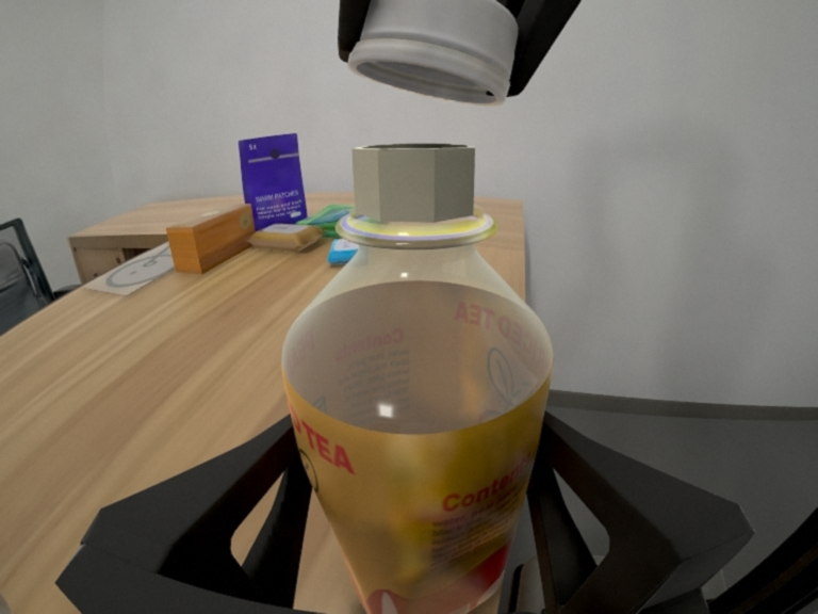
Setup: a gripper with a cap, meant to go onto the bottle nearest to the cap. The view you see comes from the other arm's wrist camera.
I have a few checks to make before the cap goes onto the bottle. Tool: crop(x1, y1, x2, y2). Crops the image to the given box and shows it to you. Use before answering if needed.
crop(300, 0, 530, 230)
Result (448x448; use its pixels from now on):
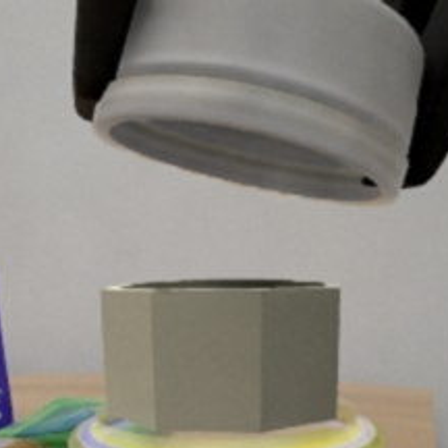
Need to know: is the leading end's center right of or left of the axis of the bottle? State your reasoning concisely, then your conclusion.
Leading end at (244, 162), bottle at (224, 283)
Gap along the axis ≈ 12.2 mm
Pushed straight on, it lands at (246, 283)
Its miss has a component of 21.9 px right
Scale that way ≈ 10.28 px/mm
Offset = 21.9 / 10.28 = 2.1 mm
=> Right
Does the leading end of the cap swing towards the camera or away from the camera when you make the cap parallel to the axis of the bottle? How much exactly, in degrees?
5 deg away
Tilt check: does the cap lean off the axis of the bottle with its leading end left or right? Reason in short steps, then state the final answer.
Leading end at (244, 162)
10 mm back along its center line: (268, 71)
If it were straight, that would be at (243, 66)
The difference has a component of 25.4 px right
At about 10.49 px/mm, that's 25.4 / 10.49 = 2.4 mm
Its top leans asin(2.4 / 10) = 14° that way, so its leading end points left
=> Left
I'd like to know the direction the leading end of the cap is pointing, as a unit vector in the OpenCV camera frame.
[-0.23, 0.89, 0.39]
